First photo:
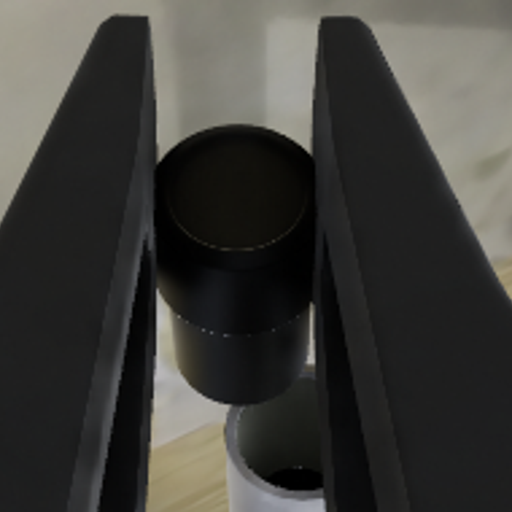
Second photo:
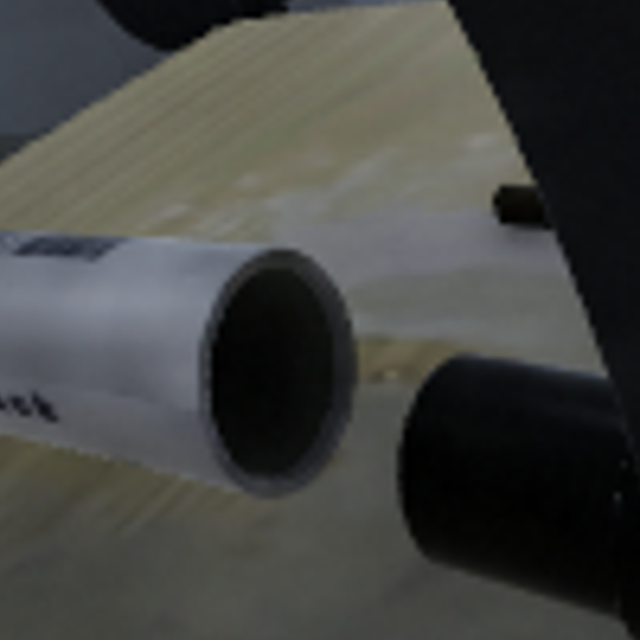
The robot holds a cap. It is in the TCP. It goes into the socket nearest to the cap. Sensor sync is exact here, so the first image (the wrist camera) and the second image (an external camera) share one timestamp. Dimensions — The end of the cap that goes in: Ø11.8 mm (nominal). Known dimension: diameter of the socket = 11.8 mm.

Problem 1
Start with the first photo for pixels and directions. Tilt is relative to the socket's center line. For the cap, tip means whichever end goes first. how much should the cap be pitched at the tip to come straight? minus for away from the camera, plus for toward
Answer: +2°
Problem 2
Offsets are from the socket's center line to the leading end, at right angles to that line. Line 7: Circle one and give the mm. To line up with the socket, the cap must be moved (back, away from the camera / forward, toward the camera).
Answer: Forward, toward the camera, 3.4 mm
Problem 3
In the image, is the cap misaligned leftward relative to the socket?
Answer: Yes
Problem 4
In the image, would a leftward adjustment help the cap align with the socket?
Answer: No
